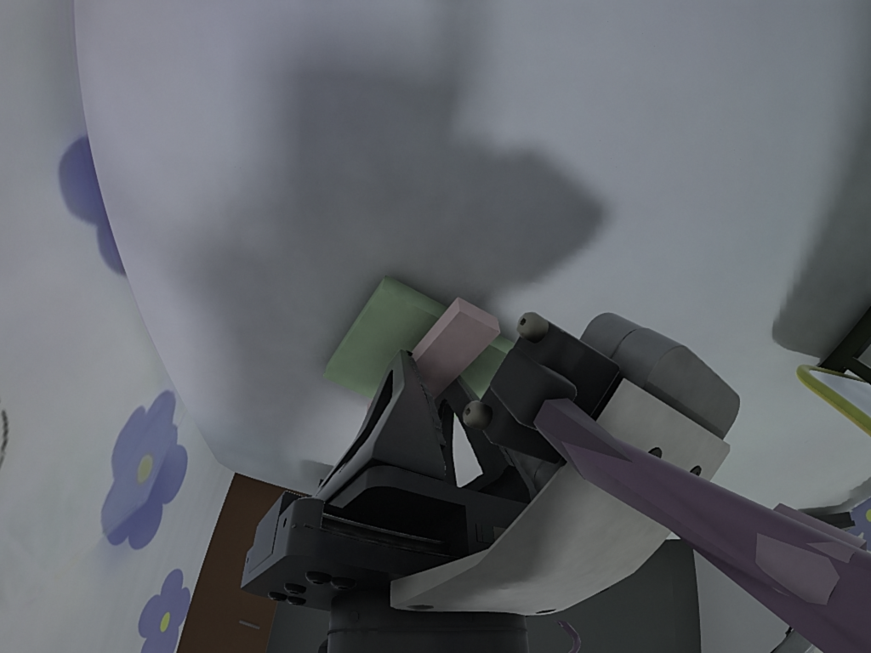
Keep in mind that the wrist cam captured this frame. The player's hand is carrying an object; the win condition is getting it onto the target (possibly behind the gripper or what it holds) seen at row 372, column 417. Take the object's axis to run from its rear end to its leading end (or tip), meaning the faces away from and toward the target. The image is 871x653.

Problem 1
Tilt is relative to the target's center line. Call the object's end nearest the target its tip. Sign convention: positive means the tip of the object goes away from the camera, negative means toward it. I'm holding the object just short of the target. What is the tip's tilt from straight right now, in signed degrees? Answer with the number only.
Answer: 7
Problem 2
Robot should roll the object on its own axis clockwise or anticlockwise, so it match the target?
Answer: anticlockwise
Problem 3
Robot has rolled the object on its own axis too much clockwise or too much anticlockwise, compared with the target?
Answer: clockwise
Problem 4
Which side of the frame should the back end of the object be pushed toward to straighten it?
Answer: Left
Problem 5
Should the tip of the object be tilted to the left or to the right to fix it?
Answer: The tip should be tilted to the right.
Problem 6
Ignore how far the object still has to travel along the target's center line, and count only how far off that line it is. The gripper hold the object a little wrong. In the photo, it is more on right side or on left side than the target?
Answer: Right side
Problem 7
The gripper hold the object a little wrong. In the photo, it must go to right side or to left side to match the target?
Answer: Left side
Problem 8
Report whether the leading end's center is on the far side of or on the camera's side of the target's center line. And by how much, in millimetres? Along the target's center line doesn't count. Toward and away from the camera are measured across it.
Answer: 18.0 mm to the camera's side
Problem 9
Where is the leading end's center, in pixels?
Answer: x=425, y=366
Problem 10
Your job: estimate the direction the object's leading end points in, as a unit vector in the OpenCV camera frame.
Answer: [-0.03, -0.64, 0.77]
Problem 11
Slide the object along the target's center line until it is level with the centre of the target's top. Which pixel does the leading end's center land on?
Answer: x=428, y=350
